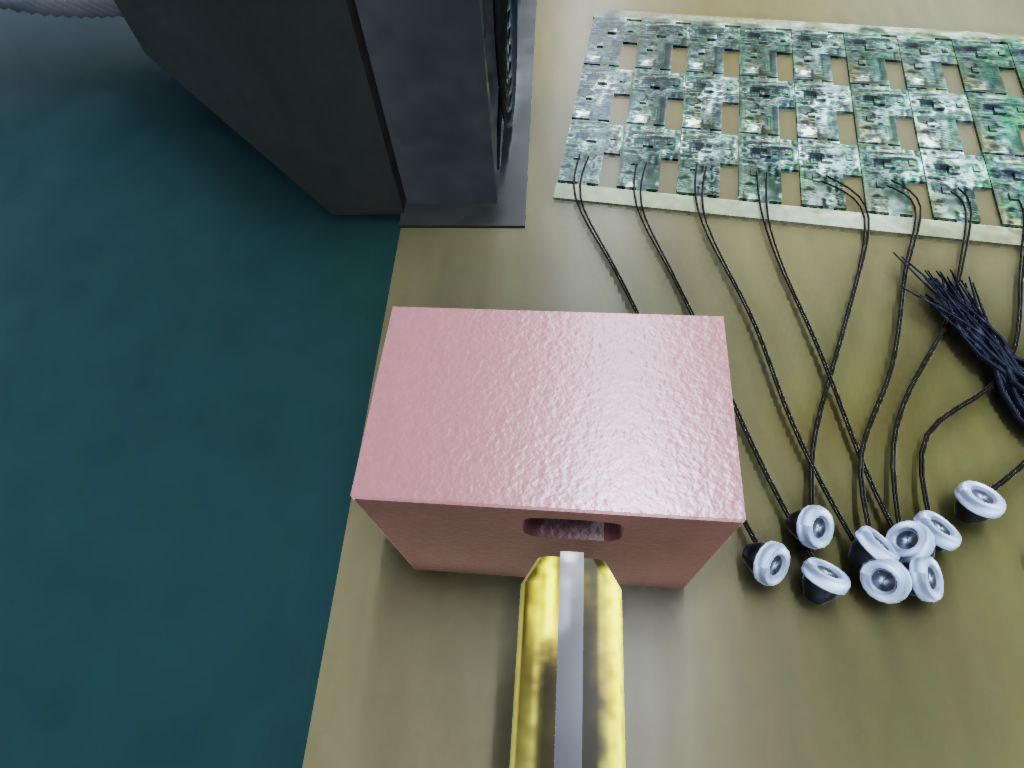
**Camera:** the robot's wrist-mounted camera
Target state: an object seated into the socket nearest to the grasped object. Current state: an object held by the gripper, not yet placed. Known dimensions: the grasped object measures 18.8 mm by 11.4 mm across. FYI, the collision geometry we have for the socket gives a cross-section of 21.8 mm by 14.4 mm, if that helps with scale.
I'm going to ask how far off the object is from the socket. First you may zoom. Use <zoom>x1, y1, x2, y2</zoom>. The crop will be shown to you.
<zoom>300, 338, 730, 768</zoom>
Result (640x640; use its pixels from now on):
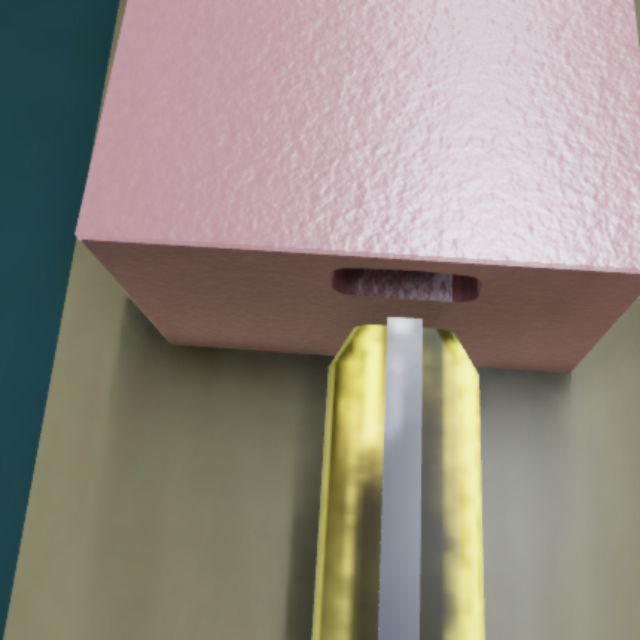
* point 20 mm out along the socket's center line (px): x=400, y=431
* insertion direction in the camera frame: [0.08, -0.87, 0.49]
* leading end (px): x=403, y=330
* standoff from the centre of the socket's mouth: 9.0 mm
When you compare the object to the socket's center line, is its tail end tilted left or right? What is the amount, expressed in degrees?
1° right
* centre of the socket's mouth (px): x=405, y=285
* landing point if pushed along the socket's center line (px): x=406, y=263
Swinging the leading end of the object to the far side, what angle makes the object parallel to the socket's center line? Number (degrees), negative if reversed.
-1
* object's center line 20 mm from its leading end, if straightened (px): x=397, y=498
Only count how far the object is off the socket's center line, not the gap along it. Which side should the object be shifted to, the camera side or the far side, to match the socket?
The far side, 10.2 mm.
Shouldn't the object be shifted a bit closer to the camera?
No
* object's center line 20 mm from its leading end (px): x=400, y=498
